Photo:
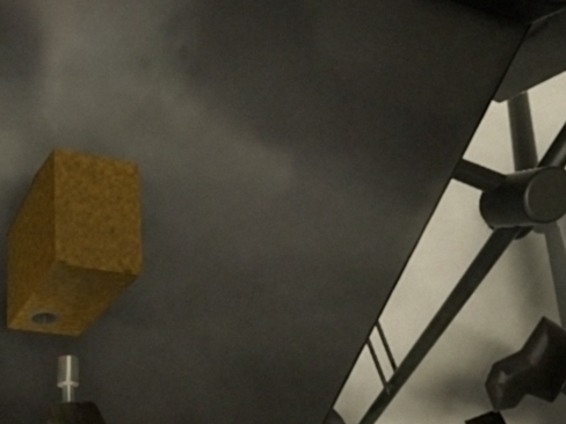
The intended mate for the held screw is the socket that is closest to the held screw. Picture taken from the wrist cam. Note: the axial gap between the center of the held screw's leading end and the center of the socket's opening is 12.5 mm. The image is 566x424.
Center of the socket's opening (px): (44, 318)
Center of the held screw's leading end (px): (67, 358)
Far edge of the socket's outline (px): (44, 323)
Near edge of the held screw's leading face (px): (67, 354)
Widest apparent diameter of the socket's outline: 26 px
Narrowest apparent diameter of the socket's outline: 11 px
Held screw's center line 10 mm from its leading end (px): (68, 395)
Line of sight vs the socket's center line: 67 degrees
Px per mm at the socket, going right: 3.7
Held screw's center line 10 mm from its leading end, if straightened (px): (67, 395)
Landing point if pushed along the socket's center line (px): (66, 314)

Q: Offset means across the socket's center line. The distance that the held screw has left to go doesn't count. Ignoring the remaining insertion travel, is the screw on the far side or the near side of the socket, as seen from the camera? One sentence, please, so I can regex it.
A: It is on the near side.

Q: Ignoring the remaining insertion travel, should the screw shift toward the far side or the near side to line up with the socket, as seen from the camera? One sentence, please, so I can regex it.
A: It should shift toward the far side.
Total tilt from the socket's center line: 1 degree
